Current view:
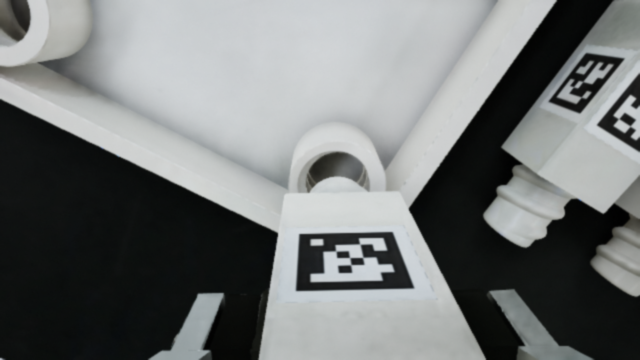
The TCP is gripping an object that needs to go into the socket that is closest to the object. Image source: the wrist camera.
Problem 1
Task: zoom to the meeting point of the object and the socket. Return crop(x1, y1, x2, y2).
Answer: crop(170, 60, 470, 360)
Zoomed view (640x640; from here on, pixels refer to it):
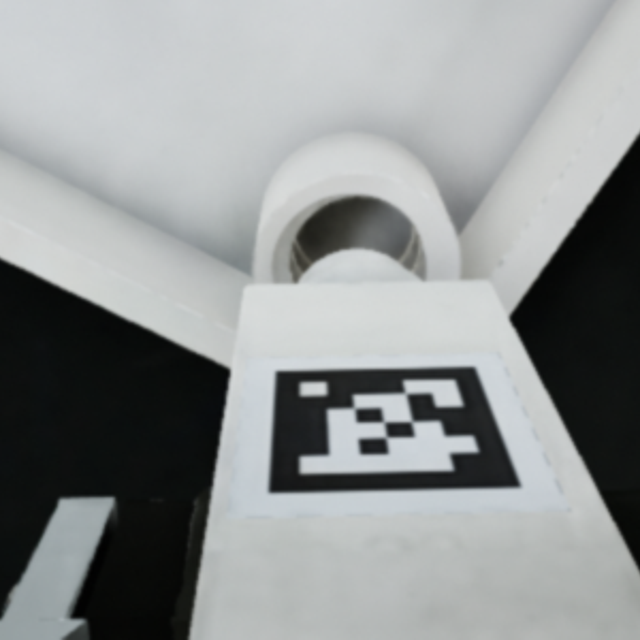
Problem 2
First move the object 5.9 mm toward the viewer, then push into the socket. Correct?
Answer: Yes. It's already straight, so go ahead.
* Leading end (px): (355, 306)
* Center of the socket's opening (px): (351, 266)
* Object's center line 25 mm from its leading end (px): (366, 387)
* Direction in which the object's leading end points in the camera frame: [-0.02, -0.36, 0.93]
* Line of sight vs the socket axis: 23°
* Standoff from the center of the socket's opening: 1.9 mm
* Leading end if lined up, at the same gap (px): (352, 271)
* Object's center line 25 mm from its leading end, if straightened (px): (363, 390)
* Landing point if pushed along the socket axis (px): (354, 301)
